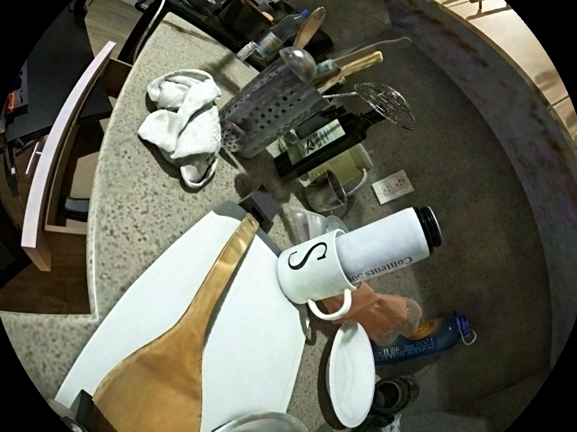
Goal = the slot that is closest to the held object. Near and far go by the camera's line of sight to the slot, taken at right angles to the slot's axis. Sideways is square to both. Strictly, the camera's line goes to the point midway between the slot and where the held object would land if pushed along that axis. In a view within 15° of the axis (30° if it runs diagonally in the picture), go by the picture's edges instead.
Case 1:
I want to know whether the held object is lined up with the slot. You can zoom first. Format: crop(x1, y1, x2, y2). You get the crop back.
crop(190, 180, 290, 280)
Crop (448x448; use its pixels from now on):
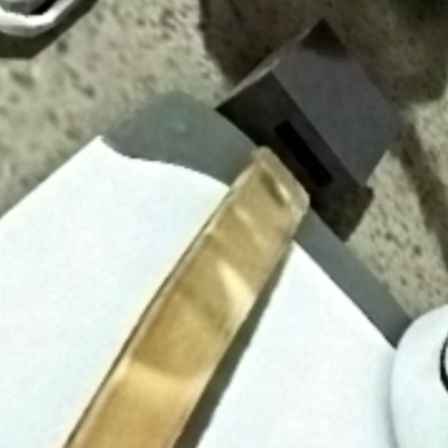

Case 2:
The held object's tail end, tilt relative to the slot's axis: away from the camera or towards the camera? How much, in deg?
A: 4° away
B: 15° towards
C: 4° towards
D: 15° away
B

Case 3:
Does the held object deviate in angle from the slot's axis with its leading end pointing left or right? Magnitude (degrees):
3° left

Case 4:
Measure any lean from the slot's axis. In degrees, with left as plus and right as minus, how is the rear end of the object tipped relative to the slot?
-3°
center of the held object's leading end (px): x=282, y=174
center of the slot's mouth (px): x=303, y=154
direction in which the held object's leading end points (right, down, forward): [0.07, -0.36, 0.93]
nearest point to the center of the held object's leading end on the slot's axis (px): x=288, y=173
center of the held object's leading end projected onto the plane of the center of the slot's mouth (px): x=298, y=155
